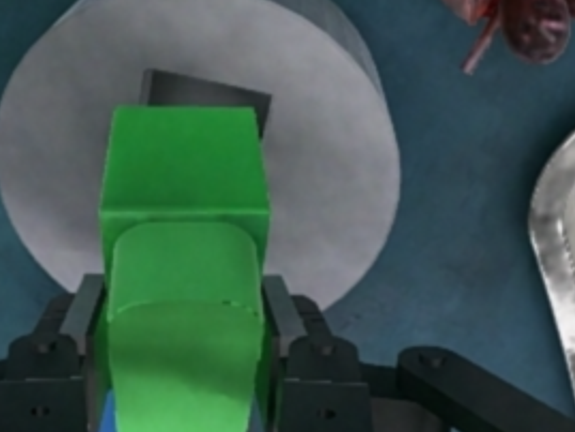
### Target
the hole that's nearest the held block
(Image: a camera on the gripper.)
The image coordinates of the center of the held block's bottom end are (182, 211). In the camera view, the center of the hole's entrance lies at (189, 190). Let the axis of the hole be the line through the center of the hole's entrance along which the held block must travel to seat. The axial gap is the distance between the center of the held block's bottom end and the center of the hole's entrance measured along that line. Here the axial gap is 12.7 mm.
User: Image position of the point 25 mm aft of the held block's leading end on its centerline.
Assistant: (182, 283)

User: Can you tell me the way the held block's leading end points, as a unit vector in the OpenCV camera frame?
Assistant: [0.03, -0.64, 0.77]

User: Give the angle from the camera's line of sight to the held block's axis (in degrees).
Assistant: 41

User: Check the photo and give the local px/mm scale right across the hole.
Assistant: 3.7

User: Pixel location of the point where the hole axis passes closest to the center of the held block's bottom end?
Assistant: (182, 216)

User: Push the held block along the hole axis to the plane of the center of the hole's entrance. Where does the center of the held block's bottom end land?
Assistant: (189, 185)

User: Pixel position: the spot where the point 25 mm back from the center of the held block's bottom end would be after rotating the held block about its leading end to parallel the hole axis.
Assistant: (165, 272)

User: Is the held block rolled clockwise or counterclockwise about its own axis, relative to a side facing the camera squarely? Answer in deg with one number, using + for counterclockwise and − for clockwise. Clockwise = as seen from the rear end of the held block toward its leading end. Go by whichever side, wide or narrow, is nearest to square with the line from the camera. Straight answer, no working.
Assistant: -1

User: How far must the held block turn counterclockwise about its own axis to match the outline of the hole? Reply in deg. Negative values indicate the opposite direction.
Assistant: -8

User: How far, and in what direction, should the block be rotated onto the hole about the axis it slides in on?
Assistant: 8 degrees clockwise

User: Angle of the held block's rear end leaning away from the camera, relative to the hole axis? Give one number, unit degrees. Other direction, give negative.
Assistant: +5

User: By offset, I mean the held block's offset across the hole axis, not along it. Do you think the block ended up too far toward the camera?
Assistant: Yes

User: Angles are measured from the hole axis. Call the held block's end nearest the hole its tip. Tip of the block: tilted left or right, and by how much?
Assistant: Left by 10°
